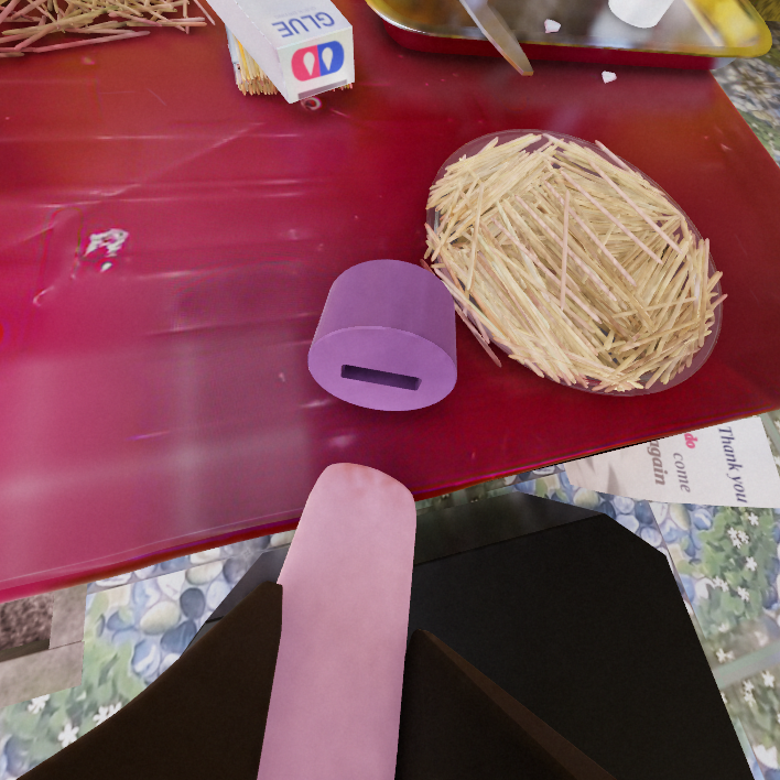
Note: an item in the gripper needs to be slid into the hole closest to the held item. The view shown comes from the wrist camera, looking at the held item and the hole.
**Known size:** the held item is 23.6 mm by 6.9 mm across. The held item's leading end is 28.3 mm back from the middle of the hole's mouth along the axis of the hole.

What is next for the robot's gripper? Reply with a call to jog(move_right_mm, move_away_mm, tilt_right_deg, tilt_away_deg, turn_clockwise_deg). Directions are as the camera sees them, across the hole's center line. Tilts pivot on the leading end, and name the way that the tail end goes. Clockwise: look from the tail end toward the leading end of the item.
jog(-1.0, 2.6, 4, 14, -11)
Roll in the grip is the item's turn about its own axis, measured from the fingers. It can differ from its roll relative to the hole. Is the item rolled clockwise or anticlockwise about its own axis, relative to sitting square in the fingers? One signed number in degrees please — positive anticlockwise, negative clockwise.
1
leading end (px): (370, 472)
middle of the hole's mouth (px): (380, 377)
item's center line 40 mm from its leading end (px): (310, 747)
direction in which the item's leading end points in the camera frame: [0.17, -0.63, 0.76]
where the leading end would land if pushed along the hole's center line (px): (384, 373)
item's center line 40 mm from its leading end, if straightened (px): (334, 732)
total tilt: 15°
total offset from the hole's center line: 2.8 mm
